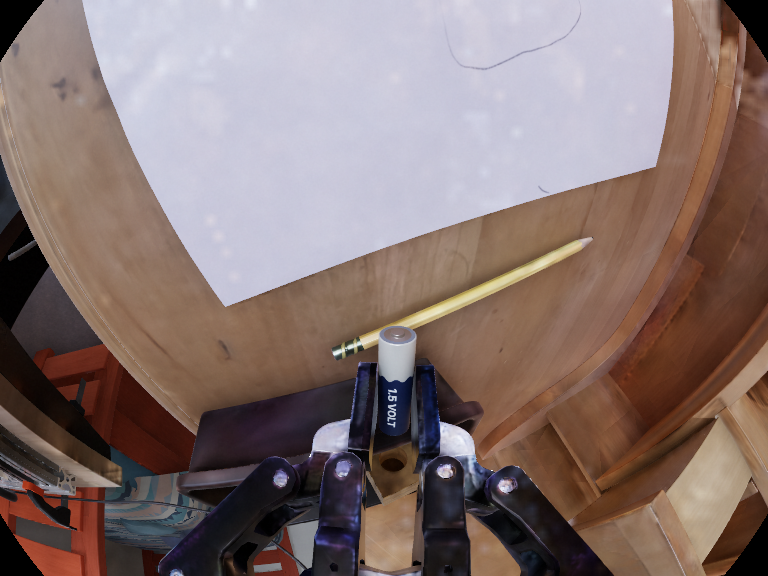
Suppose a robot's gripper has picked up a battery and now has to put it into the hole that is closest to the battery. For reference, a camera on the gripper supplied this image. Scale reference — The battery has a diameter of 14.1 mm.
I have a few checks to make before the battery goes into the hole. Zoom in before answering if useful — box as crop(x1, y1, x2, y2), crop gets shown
crop(310, 330, 490, 510)
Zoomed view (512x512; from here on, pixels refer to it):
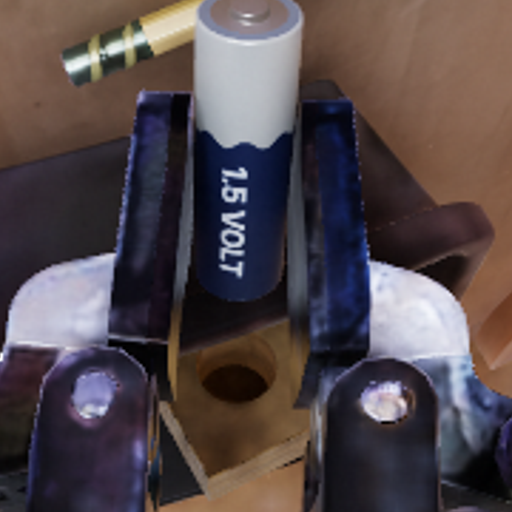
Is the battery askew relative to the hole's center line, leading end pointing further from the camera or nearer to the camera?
Nearer
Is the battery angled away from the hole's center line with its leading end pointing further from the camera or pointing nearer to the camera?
Nearer
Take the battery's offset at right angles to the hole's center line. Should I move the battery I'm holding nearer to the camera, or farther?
I should move it nearer.
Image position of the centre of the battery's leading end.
(238, 270)
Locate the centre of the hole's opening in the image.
(236, 366)
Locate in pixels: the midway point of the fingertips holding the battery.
(243, 139)
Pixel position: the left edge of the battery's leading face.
(194, 267)
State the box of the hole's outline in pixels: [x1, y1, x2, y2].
[196, 329, 277, 403]
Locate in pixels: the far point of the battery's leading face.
(241, 239)
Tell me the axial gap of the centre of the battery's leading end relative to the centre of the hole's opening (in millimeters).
28.8 mm
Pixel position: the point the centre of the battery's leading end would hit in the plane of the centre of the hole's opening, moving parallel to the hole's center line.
(234, 328)
